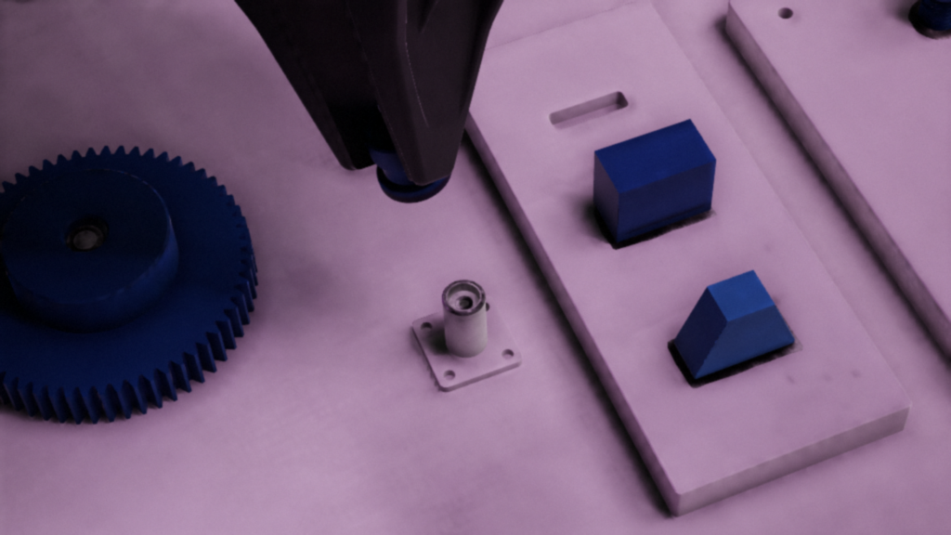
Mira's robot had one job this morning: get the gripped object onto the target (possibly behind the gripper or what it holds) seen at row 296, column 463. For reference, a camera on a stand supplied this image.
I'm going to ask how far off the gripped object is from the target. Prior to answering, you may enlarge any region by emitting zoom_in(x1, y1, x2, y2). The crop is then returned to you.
zoom_in(250, 110, 530, 390)
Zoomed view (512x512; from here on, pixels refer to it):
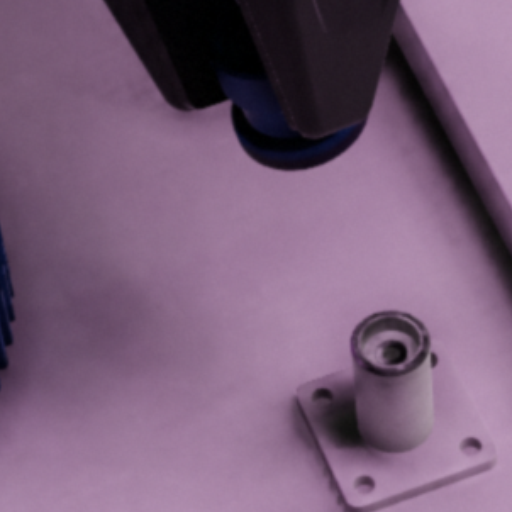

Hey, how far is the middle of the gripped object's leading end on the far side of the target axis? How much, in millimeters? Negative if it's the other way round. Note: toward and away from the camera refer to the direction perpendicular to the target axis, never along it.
8.2

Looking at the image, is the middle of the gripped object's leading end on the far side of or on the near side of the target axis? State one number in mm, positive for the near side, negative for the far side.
-8.2

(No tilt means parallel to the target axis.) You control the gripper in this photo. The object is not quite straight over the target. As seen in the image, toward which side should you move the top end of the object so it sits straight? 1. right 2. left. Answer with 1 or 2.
1

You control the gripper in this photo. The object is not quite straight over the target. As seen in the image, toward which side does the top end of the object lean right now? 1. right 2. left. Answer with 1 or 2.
2
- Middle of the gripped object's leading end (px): (304,118)
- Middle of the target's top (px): (390,340)
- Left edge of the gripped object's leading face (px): (237,132)
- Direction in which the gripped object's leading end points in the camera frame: [0.22, 0.57, 0.79]
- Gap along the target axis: 27.7 mm
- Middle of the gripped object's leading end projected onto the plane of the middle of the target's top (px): (319,283)
